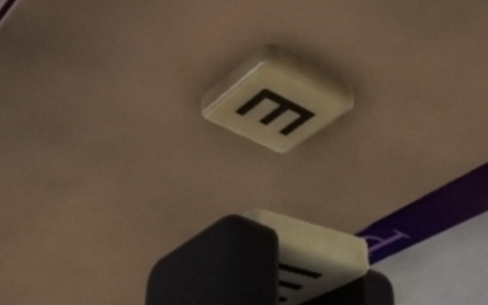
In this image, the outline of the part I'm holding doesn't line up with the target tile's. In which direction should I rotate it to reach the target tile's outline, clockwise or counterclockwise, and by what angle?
Clockwise, 10°.
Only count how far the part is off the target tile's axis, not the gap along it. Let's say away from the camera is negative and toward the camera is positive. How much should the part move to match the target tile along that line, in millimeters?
-3.4 mm
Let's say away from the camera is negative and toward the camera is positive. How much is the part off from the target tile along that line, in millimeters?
+3.4 mm
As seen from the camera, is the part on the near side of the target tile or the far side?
near
